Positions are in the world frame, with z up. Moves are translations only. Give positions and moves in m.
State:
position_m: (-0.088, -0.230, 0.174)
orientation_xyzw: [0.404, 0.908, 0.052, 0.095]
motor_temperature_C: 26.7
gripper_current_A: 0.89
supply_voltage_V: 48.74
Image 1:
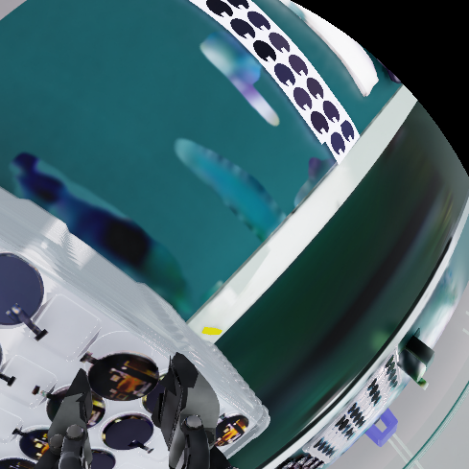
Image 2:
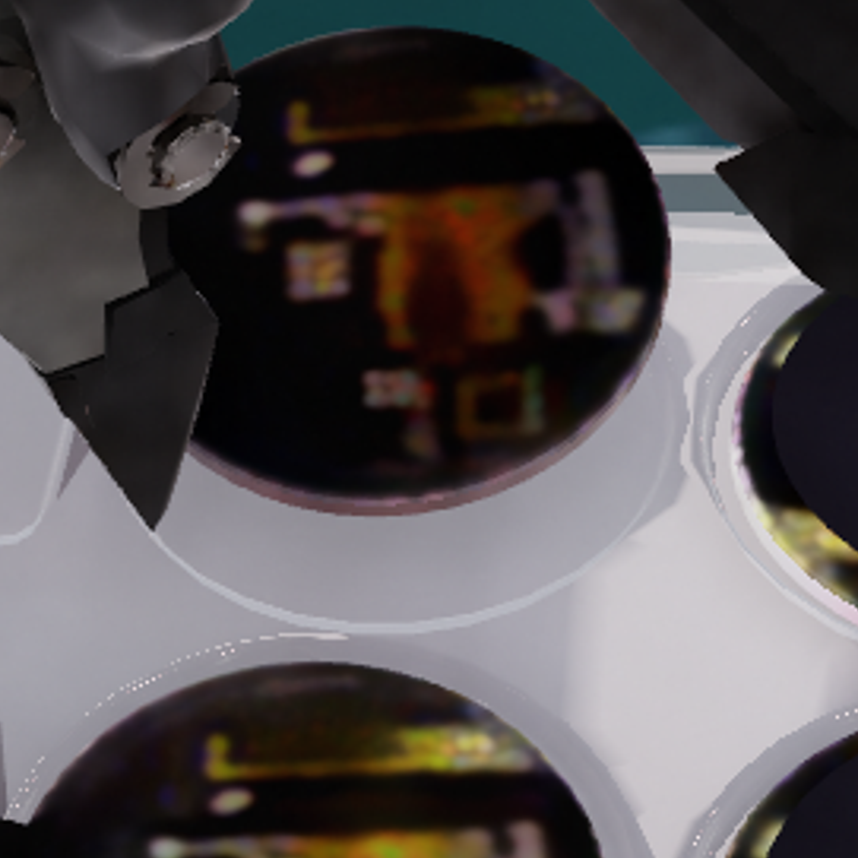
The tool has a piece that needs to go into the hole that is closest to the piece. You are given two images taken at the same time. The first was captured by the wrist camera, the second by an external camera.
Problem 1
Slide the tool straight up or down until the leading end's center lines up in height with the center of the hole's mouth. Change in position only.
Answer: (0.000, 0.000, -0.015)
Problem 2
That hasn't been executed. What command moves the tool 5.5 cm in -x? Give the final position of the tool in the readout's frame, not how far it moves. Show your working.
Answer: Now at (-0.088, -0.230, 0.174)
Move by (-0.055, 0.000, 0.000)
x: -0.088 - 0.055 = -0.143
y: -0.230 + 0.000 = -0.230
z: 0.174 + 0.000 = 0.174
=> (-0.143, -0.230, 0.174)
